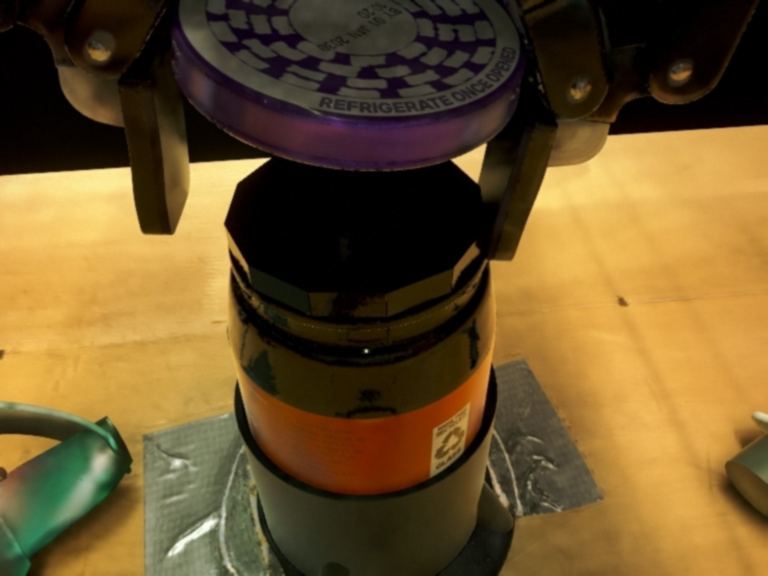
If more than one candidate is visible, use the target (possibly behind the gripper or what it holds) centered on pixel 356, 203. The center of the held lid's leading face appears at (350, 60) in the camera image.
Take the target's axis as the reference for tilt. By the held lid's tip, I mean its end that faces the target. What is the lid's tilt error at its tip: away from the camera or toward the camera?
The tip is off by 6.3° away from the camera.

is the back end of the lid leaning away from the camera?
no

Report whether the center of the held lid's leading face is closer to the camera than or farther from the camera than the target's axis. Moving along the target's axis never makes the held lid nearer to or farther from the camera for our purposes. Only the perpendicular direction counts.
Farther

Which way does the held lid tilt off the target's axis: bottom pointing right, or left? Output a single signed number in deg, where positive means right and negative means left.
-7.3

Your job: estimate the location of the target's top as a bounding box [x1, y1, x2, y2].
[227, 136, 484, 294]

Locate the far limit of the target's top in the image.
(353, 136)

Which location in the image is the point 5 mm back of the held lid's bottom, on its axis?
(352, 36)

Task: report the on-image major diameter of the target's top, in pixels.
258 px

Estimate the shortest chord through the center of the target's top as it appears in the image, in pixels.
157 px

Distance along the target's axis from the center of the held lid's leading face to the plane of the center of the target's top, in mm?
33.6 mm

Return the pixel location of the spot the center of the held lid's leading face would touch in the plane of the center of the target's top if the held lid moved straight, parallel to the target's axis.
(356, 199)

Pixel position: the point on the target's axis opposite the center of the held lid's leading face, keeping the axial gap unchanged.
(349, 63)

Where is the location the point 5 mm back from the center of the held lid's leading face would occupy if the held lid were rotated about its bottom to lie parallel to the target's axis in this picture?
(349, 34)

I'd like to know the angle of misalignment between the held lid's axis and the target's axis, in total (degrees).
9.6°
